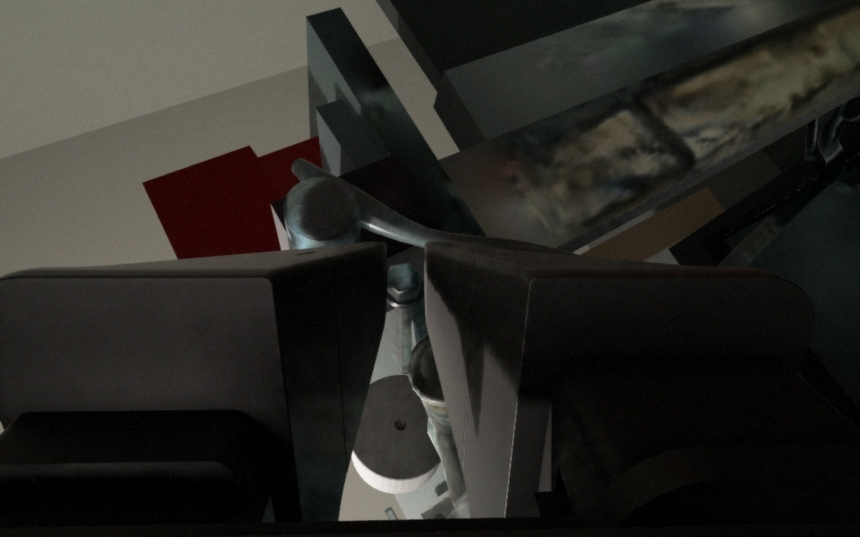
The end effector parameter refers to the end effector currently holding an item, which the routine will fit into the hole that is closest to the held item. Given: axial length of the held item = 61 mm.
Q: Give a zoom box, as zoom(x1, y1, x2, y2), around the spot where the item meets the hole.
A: zoom(330, 320, 490, 480)
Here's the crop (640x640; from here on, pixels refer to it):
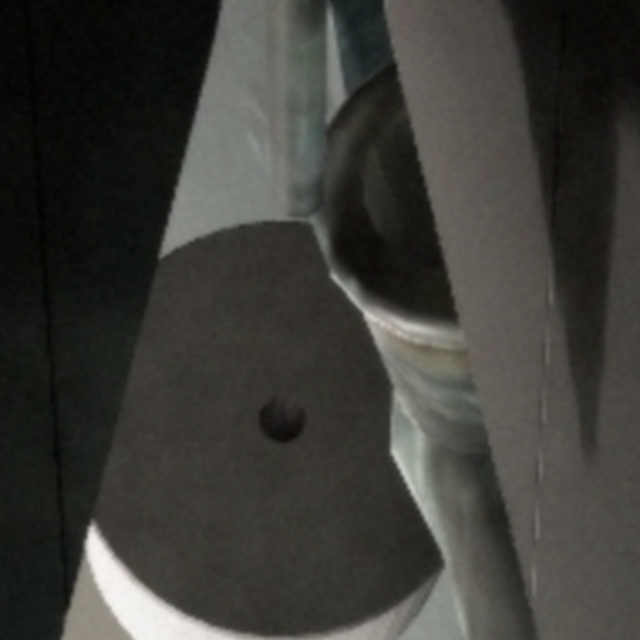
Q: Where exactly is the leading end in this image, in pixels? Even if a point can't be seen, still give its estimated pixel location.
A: (298,196)
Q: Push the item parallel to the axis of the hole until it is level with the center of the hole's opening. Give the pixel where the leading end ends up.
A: (266,421)
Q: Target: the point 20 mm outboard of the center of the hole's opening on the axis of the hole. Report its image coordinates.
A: (290,369)
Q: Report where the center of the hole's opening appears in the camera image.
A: (282,419)
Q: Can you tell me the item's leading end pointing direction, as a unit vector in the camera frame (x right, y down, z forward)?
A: [-0.04, 0.52, 0.86]
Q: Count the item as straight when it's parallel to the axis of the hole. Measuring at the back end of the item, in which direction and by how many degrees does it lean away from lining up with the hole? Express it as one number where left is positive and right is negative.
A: +3.1°
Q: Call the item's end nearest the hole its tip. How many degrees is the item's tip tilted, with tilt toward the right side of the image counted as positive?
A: 3.1°
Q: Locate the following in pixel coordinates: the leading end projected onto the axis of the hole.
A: (319,193)
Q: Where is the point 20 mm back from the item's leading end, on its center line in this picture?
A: (297,101)
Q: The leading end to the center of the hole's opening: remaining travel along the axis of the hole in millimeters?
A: Can't tell exactly from nearly end-on: about 58 to 83 mm. A side view would settle it.
